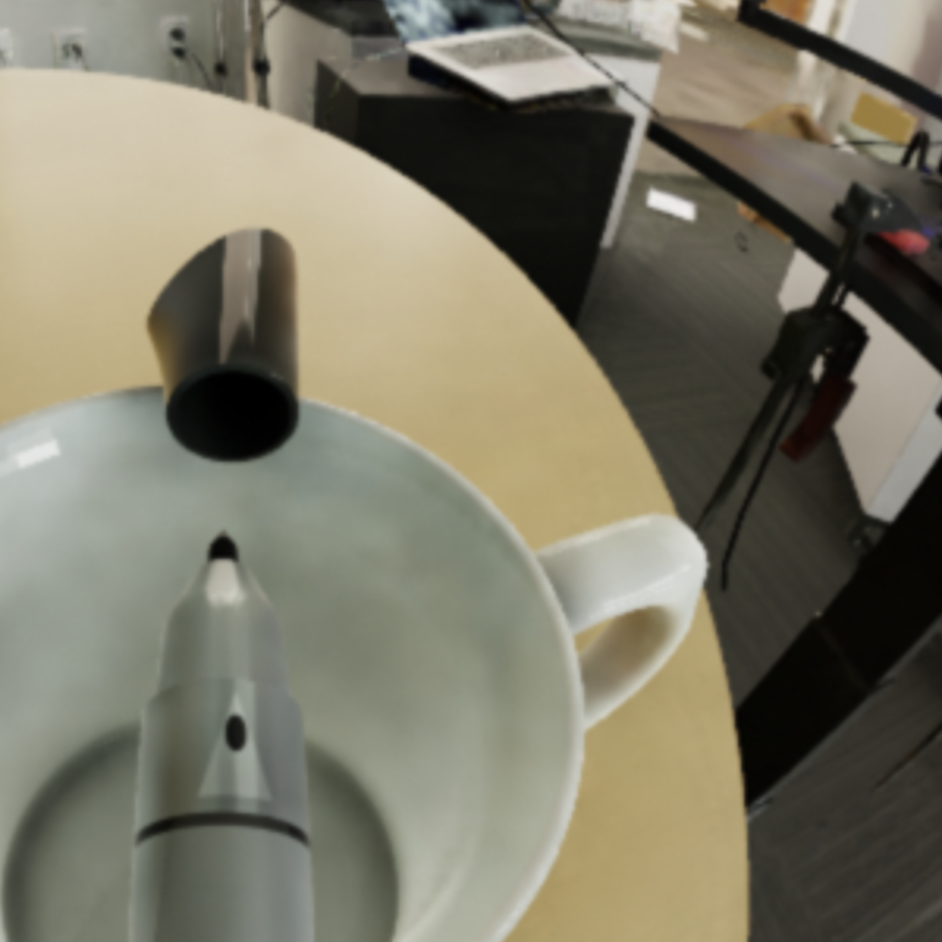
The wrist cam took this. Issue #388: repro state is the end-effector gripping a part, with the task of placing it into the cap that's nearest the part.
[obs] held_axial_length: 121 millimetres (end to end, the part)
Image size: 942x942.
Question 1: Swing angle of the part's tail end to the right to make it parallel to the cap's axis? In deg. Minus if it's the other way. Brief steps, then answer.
Leading end at (223, 529)
30 mm back along its center line: (222, 778)
If it were straight, that would be at (215, 779)
The difference has a component of 6.5 px to the right
At about 11.16 px/mm, that's 6.5 / 11.16 = 0.6 mm
Its tail end leans asin(0.6 / 30) = 1° that way, so its leading end points to the left
So: -1
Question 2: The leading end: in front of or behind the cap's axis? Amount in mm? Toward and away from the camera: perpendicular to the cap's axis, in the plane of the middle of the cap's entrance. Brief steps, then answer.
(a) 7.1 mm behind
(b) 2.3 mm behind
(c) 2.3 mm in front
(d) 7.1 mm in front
Leading end at (223, 529), cap at (232, 416)
Gap along the axis ≈ 16.7 mm
Pushed straight in, it lands at (226, 429)
Its miss has a component of 14.0 px away from the viewer
Scale that way ≈ 6.15 px/mm
Offset = 14.0 / 6.15 = 2.3 mm
So: b
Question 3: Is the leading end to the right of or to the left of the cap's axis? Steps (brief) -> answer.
Leading end at (223, 529), cap at (232, 416)
Gap along the axis ≈ 16.7 mm
Pushed straight in, it lands at (226, 429)
Its miss has a component of 5.9 px to the left
Scale that way ≈ 8.22 px/mm
Offset = 5.9 / 8.22 = 0.7 mm
So: left
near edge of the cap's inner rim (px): (234, 370)
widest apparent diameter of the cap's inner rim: 116 px
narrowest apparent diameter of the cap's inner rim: 85 px
